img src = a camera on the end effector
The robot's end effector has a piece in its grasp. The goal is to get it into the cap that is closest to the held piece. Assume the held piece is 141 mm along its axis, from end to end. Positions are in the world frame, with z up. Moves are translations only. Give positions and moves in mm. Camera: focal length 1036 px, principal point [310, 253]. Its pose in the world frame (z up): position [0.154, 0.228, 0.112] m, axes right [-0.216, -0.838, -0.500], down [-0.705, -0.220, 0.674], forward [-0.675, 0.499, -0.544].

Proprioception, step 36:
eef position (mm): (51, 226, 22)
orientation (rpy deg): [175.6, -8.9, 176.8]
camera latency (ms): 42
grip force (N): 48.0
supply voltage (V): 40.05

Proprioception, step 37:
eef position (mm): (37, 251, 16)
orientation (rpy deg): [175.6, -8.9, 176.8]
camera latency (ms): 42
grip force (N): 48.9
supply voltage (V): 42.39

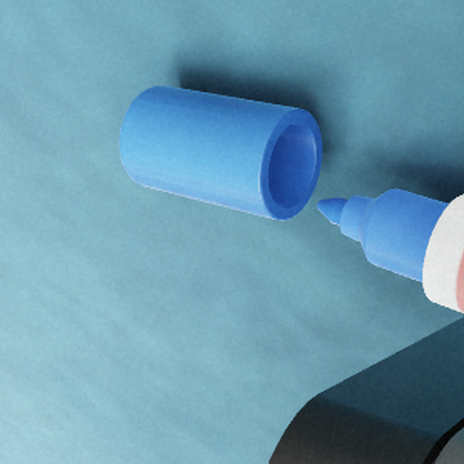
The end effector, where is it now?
(37, 251, 16)

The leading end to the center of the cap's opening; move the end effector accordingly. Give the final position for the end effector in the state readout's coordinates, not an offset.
(46, 254, 17)
